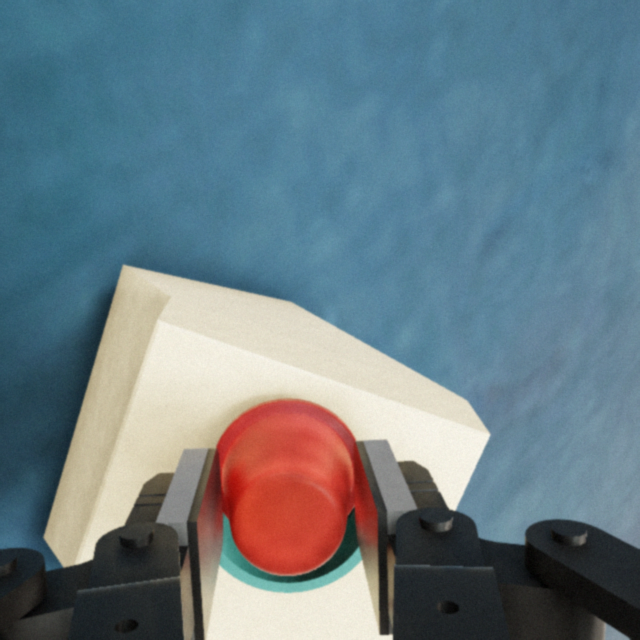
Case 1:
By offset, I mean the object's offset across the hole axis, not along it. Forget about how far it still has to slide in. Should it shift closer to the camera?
No
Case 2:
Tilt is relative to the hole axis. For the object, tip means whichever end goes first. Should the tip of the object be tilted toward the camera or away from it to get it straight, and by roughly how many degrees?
Toward the camera, 3.2°
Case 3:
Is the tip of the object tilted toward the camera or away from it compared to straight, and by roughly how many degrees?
Away from the camera, 3.2°
